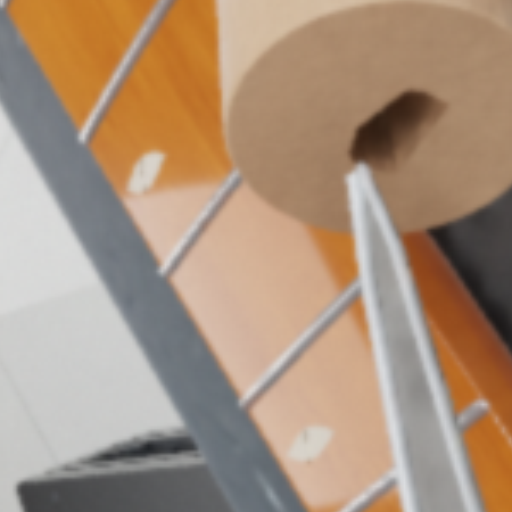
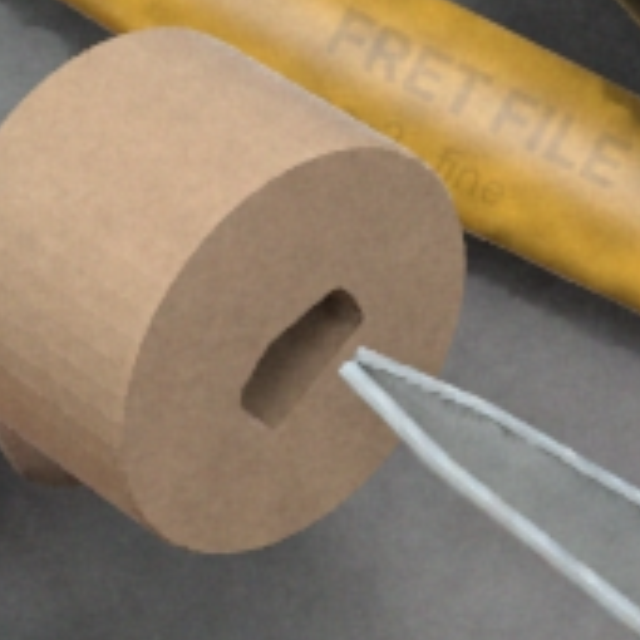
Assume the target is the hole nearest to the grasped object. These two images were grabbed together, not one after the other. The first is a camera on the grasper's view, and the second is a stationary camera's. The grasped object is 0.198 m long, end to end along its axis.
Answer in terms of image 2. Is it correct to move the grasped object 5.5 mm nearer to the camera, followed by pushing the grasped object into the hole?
No. That move goes the wrong way. Tilt the grasped object's rear end 5 deg nearer to the camera, pivoting on its leading end. Move the grasped object 5.5 mm further from the camera. Then guide it straight in.
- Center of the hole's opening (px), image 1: [392, 131]
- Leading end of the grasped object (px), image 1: [357, 171]
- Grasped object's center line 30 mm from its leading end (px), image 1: [421, 446]
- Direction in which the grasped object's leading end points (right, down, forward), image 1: [-0.25, -0.82, 0.52]
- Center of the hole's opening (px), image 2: [297, 355]
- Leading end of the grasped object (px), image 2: [350, 361]
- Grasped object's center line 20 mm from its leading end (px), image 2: [553, 500]
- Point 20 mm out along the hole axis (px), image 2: [482, 477]
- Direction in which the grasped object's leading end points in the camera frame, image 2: [-0.61, -0.52, 0.59]
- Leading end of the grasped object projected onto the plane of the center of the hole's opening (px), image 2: [272, 310]
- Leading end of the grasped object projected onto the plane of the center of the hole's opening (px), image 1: [348, 108]
